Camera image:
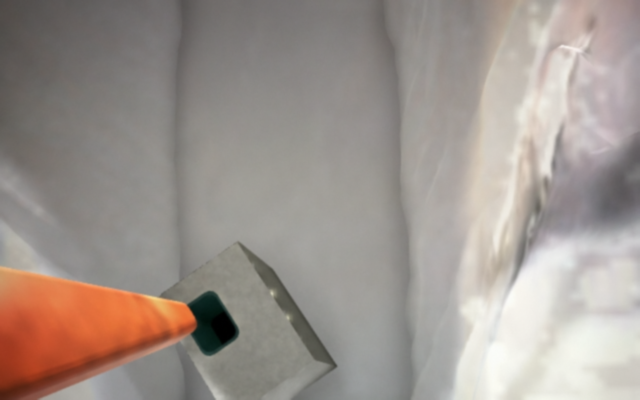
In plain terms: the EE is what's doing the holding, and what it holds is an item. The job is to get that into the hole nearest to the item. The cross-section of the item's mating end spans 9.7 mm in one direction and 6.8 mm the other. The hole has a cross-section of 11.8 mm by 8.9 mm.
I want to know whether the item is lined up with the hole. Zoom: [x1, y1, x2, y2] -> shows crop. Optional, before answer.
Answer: [60, 220, 240, 400]
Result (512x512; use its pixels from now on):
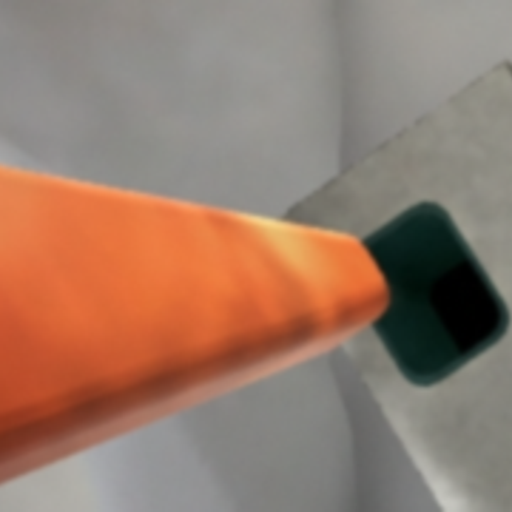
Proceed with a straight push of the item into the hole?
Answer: Not yet. Tilt the item's tail end 6° up in the image, pivoting on its leading end. Shift the item 0.25 cm left and 0.25 cm up in the image. Then push it straight in.
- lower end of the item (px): [340, 292]
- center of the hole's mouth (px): [425, 293]
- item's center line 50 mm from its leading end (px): [23, 313]
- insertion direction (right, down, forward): [0.12, 0.23, 0.97]
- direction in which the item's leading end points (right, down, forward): [0.12, 0.13, 0.98]
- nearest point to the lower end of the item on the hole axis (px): [306, 256]
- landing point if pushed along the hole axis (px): [454, 323]
